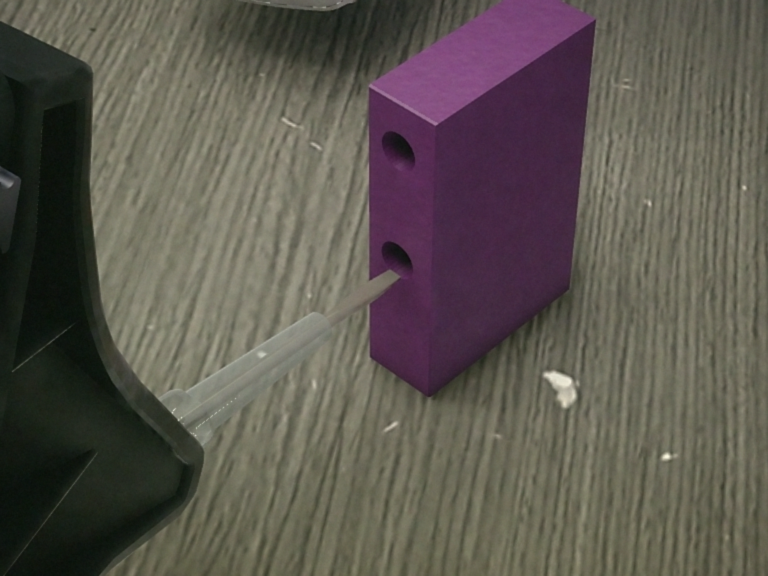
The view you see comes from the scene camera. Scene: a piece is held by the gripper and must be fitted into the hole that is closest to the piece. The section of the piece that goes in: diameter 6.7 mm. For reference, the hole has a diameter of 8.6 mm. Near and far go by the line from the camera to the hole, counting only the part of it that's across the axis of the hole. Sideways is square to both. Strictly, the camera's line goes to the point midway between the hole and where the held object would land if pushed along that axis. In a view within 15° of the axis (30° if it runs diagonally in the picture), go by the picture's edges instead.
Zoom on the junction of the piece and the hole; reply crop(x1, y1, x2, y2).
crop(260, 170, 440, 350)
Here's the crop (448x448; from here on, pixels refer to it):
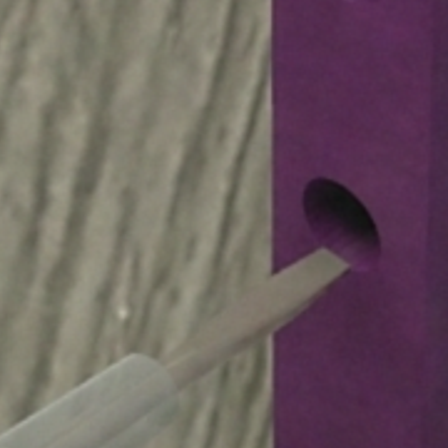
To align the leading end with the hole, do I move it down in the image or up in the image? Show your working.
Leading end at [336, 258], hole at [341, 225]
Gap along the axis ≈ 2.1 mm
Pushed straight in, it lands at [355, 245]
Its miss has a component of 24.7 px down in the image
Scale that way ≈ 12.65 px/mm
Offset = 24.7 / 12.65 = 2.0 mm
=> Up
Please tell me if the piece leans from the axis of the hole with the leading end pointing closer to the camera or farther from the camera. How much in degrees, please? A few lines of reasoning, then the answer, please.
Leading end at [336, 258]
20 mm back along its center line: [177, 370]
If it were straight, that would be at [157, 387]
The difference has a component of 22.9 px closer to the camera
At about 6.51 px/mm, that's 22.9 / 6.51 = 3.5 mm
Its tail end leans asin(3.5 / 20) = 10° that way, so its leading end points farther from the camera
=> Farther, 10°
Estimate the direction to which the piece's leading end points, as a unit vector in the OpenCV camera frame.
[0.61, -0.43, 0.67]
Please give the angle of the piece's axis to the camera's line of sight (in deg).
48°
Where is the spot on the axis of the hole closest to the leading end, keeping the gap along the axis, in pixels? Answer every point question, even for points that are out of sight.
[323, 238]
